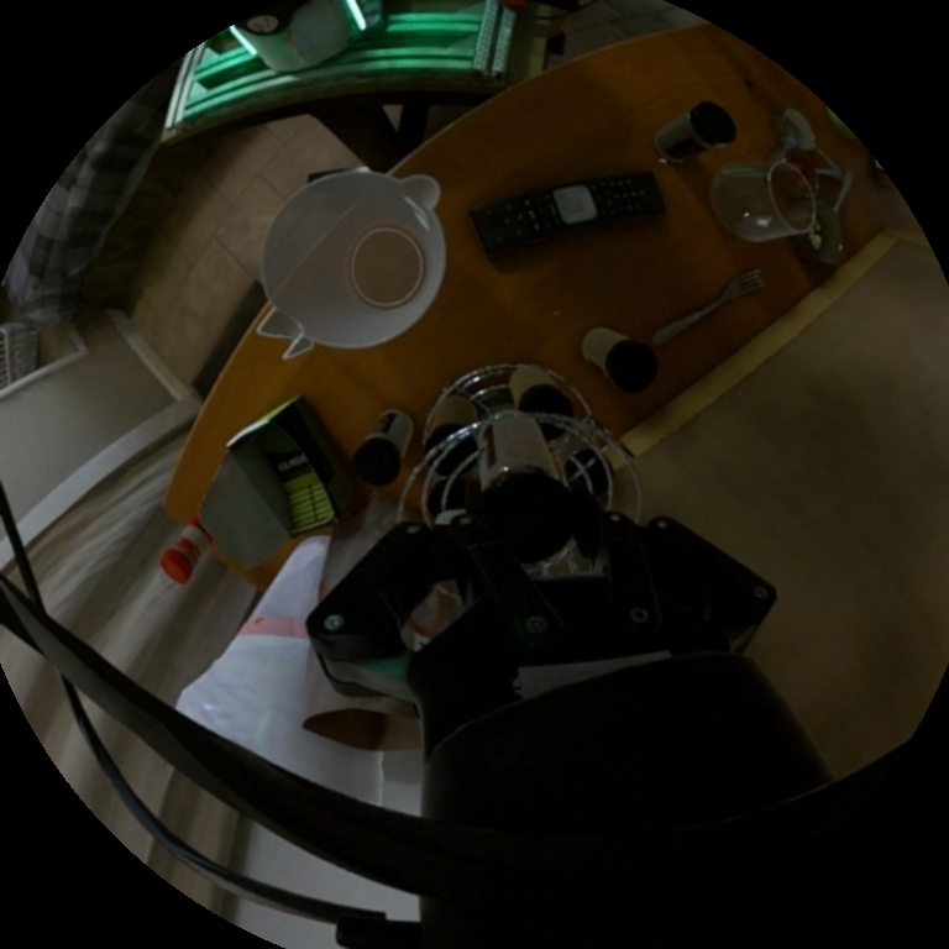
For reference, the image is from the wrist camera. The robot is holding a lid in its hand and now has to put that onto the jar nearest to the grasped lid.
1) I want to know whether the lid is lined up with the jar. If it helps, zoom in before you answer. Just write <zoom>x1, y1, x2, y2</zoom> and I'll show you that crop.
<zoom>460, 410, 630, 580</zoom>
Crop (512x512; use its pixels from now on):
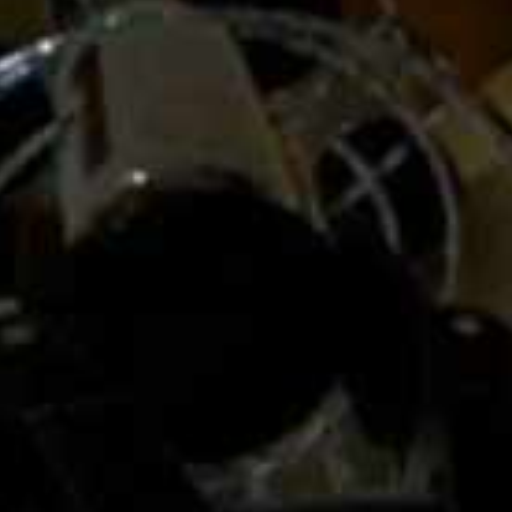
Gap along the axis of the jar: 7.9 mm
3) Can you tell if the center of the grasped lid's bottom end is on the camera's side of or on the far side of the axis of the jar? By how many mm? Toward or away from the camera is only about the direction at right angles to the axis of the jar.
Far side, 0.5 mm
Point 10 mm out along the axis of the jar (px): (196, 310)
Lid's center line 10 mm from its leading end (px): (206, 330)
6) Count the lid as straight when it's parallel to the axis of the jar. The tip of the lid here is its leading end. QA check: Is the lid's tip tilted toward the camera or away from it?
The tip is tilted 14° away from the camera.
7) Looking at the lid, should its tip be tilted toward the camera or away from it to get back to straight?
toward
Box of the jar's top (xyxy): [63, 163, 312, 370]
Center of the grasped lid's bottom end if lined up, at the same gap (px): (195, 302)
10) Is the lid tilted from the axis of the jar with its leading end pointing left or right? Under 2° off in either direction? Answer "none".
Left
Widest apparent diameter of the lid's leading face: 280 px
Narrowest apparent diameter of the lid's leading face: 256 px
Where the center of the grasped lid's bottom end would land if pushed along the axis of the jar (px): (191, 275)
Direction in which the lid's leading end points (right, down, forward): [0.00, -0.29, 0.96]
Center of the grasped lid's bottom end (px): (197, 304)
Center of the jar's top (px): (189, 274)
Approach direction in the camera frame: [0.00, -0.52, 0.86]
